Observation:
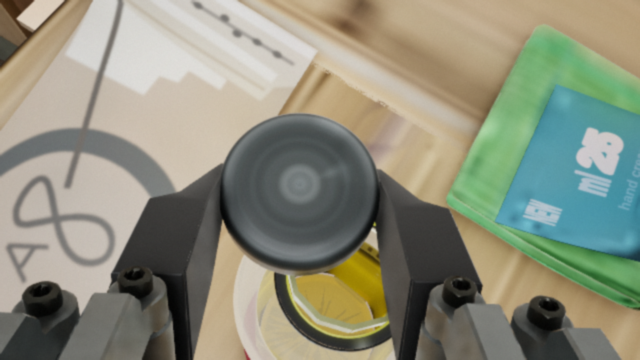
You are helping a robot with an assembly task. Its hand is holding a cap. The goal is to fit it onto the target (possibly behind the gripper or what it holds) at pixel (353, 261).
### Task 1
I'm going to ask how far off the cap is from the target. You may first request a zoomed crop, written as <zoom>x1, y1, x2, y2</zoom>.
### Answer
<zoom>120, 0, 480, 360</zoom>
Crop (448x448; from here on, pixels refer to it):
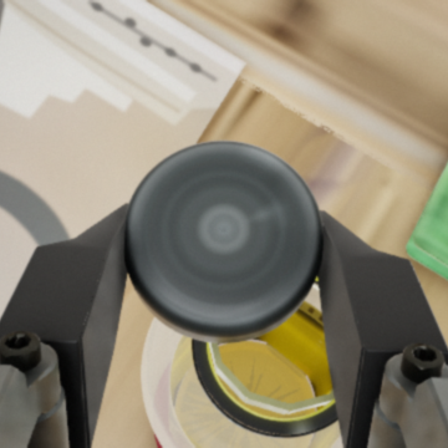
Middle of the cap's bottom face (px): (223, 246)
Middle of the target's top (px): (289, 325)
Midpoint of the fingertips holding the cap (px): (225, 217)
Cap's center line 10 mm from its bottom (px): (223, 233)
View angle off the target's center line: 13.3°
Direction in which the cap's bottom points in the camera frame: [-0.05, 0.29, 0.96]
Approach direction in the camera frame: [-0.05, 0.34, 0.94]
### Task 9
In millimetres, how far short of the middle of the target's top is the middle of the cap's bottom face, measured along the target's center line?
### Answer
Can't tell exactly when looking along the axis: roughly 0 to 7 mm. A look from the side would help.
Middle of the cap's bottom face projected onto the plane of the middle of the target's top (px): (222, 254)
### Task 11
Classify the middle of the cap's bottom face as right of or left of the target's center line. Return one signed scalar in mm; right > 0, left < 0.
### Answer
-14.5
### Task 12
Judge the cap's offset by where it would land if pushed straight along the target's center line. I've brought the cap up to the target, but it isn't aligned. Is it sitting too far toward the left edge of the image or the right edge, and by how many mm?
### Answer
The left edge, 14.5 mm
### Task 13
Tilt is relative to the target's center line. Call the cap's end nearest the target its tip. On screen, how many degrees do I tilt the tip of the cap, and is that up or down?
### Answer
2.9°, down
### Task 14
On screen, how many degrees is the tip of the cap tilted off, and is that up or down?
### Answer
2.9°, up
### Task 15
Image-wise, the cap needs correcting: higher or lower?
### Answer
Lower
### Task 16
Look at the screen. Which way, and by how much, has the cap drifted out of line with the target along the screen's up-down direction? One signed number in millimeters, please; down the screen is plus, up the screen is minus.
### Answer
-15.5 mm
